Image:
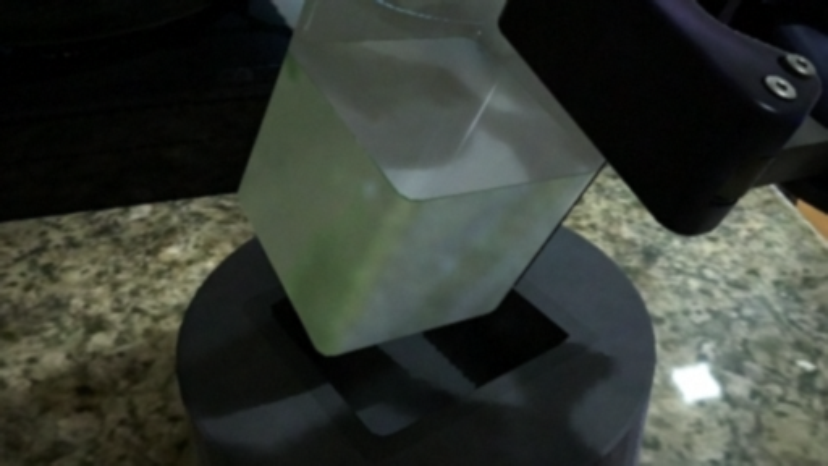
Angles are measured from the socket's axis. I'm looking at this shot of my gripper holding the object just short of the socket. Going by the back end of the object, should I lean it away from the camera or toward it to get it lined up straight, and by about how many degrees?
Away from the camera, 12°
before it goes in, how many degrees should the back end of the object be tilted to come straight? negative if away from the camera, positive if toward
-12°
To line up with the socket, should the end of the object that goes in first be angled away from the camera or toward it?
toward
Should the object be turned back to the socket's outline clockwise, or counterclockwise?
counterclockwise
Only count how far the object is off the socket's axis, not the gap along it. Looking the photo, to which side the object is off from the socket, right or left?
Left
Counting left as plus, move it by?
-16.1 mm
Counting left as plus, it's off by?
16.1 mm
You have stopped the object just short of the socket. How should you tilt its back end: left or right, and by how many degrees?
Left, 21°
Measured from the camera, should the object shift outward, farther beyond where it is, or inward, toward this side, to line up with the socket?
Inward
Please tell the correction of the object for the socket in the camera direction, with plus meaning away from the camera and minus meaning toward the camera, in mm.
-12.3 mm
